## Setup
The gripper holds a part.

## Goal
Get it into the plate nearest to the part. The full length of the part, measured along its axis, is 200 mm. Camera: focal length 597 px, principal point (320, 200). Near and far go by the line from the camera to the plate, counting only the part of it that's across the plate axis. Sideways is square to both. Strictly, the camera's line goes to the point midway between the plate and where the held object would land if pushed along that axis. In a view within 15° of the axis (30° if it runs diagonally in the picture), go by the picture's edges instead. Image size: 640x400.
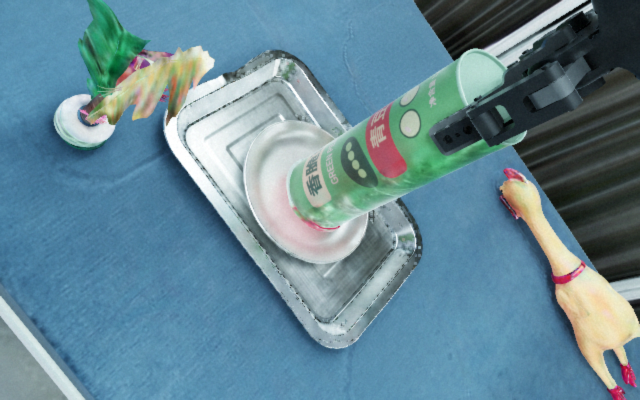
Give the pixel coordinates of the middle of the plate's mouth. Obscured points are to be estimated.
(310, 189)

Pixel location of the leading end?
(317, 194)

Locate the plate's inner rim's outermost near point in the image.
(259, 218)

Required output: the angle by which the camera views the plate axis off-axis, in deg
41.7°

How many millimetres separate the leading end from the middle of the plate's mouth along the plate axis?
3 mm

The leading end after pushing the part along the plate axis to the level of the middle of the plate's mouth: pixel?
(315, 196)

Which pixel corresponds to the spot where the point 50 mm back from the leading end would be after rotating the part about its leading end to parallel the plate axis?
(352, 175)

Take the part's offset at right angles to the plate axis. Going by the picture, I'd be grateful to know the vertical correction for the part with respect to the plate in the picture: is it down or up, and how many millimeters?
Up, 8 mm

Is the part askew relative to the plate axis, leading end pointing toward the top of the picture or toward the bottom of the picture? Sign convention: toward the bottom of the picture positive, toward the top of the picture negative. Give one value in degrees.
-0.3

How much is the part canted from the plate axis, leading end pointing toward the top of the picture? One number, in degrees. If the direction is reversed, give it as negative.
0.3

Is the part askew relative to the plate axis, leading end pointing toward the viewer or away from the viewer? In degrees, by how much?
toward, 0.1°

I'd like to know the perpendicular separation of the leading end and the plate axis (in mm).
8 mm
